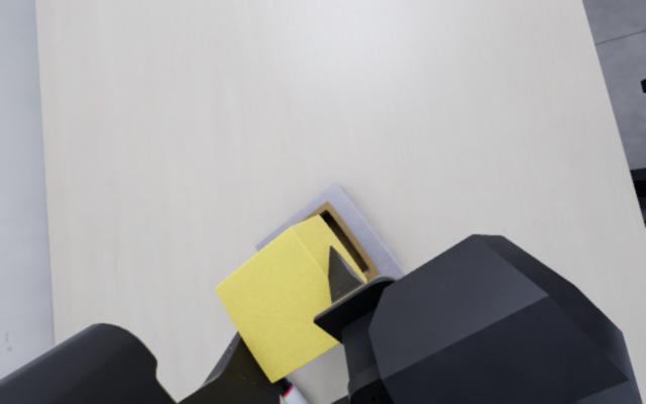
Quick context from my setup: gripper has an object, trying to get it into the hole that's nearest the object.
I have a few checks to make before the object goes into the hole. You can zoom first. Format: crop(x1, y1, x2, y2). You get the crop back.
crop(230, 200, 410, 380)
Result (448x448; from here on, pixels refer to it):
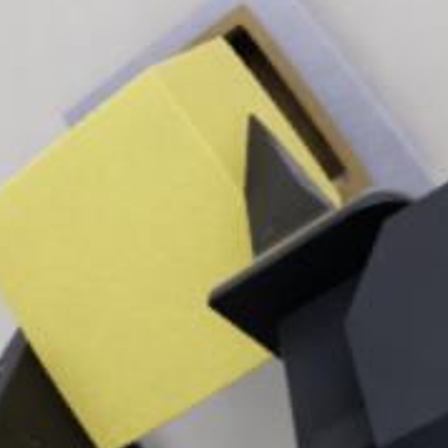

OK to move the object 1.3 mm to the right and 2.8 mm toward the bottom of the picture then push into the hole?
Not yet. That move goes the wrong way. Swing the object's back end 2° to the left and 6° toward the top of the picture, pivoting on its leading end. Shift the object 1.3 mm to the right and 2.8 mm toward the top of the picture. Then slide it straight in.

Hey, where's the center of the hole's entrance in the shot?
[222, 151]

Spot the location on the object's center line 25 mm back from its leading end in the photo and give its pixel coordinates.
[180, 203]

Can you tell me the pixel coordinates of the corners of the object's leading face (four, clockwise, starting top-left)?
[78, 145], [222, 33], [346, 198], [188, 301]

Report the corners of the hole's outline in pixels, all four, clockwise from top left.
[105, 127], [241, 21], [355, 178], [203, 280]

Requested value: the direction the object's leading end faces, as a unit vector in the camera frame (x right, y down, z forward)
[0.22, -0.06, 0.97]

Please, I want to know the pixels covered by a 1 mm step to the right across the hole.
2.8

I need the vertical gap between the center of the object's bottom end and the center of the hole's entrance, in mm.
14.8 mm

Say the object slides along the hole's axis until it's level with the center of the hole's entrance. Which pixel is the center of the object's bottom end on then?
[218, 159]

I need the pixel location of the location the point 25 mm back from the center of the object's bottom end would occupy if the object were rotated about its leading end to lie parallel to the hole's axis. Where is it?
[176, 194]
